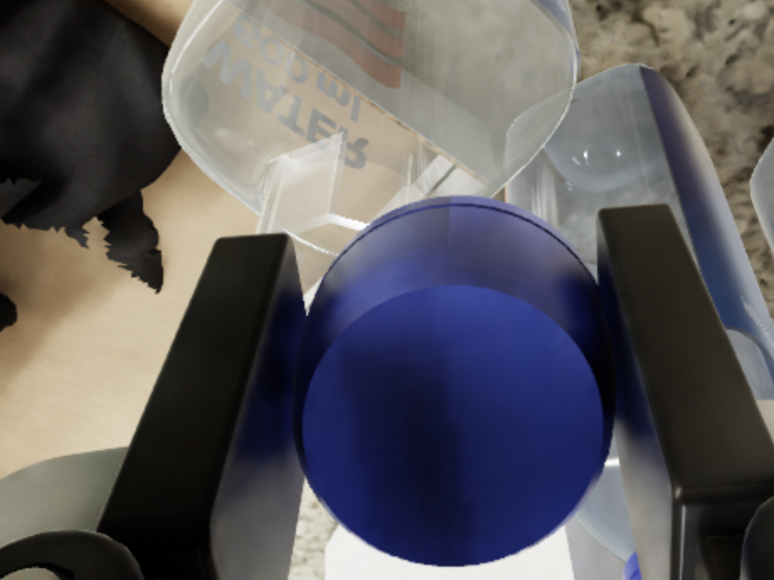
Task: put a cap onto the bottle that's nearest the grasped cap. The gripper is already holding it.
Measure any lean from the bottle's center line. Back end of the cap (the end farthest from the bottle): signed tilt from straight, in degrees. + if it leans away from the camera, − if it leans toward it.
-27°
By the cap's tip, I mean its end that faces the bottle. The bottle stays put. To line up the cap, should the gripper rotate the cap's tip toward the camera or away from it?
Rotate the tip 27° toward the camera.
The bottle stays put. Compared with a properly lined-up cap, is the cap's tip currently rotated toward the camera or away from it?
The tip is rotated 27° away from the camera.
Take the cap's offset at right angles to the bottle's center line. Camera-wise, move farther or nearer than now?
Farther
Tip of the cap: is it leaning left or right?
Right.
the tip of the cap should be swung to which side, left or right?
left
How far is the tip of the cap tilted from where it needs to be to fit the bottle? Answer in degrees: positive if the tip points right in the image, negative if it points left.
+4°
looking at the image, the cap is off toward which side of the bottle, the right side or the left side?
the right side
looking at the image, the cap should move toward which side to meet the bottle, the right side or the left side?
the left side
